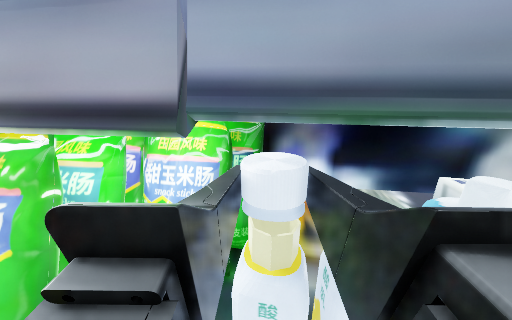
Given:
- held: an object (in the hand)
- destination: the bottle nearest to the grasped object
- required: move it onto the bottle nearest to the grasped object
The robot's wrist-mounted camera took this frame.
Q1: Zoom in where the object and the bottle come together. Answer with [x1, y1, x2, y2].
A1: [200, 130, 340, 270]
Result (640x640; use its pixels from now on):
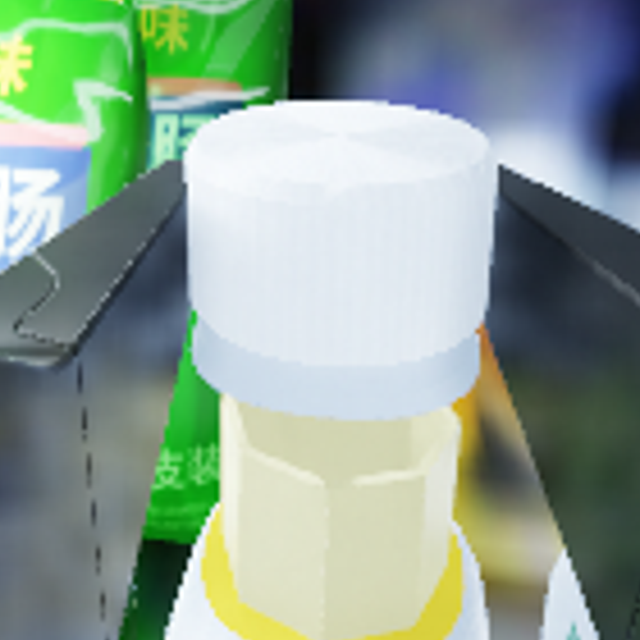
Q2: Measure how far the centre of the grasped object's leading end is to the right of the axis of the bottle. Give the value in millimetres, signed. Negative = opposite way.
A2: -0.9
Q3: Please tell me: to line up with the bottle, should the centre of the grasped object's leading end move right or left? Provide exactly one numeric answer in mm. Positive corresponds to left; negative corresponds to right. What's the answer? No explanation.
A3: -0.9
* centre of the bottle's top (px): (338, 408)
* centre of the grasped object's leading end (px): (334, 332)
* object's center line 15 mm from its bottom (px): (337, 224)
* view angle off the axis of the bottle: 55°
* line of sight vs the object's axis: 60°
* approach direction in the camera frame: [-0.01, 0.96, 0.29]
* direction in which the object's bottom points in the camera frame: [0.00, 0.96, 0.28]
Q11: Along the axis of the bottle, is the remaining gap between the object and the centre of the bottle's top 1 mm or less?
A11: no
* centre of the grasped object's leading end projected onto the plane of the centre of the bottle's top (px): (331, 406)
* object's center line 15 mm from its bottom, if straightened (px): (338, 224)
